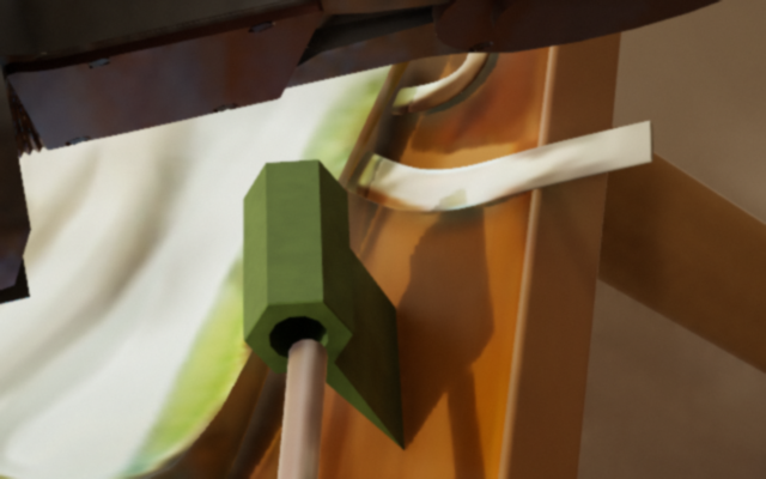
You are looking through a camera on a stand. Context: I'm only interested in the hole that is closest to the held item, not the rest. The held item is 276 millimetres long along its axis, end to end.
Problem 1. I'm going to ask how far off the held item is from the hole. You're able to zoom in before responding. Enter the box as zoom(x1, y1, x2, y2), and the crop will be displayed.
zoom(240, 310, 400, 470)
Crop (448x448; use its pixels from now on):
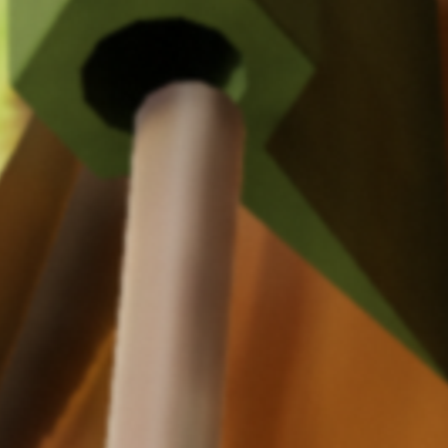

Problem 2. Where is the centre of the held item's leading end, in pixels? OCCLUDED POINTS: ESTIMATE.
(190, 119)

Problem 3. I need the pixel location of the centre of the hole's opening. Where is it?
(163, 78)

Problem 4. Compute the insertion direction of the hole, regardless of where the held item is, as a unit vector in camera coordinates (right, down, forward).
[-0.04, -0.66, 0.75]

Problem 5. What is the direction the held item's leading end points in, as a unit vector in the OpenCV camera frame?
[0.04, -0.61, 0.79]

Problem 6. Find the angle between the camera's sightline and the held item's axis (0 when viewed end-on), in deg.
40.3 degrees

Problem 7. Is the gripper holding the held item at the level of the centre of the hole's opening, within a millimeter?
no

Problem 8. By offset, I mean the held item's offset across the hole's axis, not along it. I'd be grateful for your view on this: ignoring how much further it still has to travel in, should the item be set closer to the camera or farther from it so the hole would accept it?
closer

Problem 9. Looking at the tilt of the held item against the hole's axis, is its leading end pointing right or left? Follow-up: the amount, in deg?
right, 4.4 degrees

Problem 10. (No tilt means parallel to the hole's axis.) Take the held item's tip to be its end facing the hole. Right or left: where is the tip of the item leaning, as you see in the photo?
right

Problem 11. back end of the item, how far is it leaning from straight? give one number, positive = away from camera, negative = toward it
-3.5°

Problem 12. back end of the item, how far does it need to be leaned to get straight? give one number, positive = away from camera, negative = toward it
+3.5°
